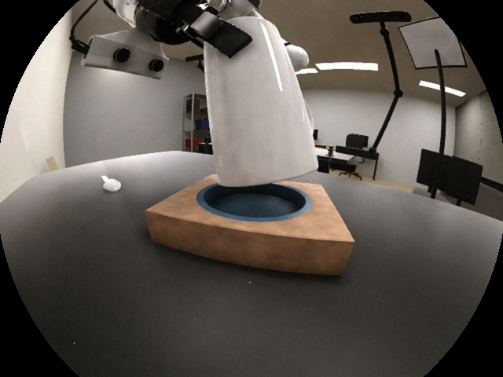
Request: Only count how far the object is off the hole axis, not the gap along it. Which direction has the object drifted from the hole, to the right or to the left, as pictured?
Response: It has drifted to the right.
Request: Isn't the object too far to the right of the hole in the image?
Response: Yes
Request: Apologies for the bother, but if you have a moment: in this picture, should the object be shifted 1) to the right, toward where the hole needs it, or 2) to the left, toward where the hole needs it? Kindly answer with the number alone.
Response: 2
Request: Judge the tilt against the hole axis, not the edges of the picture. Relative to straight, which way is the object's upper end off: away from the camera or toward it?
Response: Its upper end is off away from the camera.
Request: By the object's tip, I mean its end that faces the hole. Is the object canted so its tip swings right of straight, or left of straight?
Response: Right
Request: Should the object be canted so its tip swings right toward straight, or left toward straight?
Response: Left
